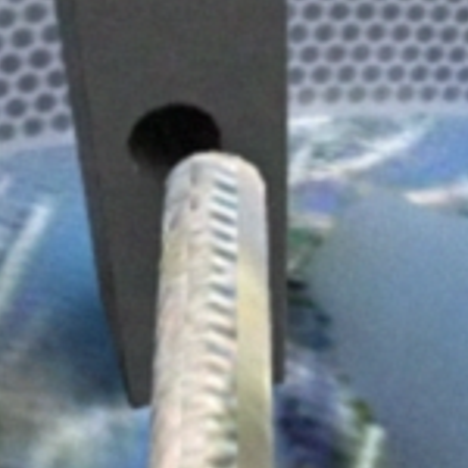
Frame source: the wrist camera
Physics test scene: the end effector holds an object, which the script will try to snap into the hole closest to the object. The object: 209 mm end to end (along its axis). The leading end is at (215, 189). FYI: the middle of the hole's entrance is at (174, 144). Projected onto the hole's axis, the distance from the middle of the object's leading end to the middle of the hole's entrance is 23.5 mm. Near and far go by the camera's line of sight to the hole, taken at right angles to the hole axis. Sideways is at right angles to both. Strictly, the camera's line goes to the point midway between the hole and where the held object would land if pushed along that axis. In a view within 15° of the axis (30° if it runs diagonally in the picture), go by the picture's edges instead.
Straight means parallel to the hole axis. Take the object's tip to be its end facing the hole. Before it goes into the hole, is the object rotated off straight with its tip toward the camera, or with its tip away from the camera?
It's rotated with its tip toward the camera.

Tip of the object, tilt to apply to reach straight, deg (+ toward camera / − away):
-5°

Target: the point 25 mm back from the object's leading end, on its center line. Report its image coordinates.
(214, 278)

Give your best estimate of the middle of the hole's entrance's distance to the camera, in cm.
20.0 cm

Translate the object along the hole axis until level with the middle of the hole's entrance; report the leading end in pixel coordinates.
(188, 140)

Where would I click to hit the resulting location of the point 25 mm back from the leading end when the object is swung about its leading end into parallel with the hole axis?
(250, 256)
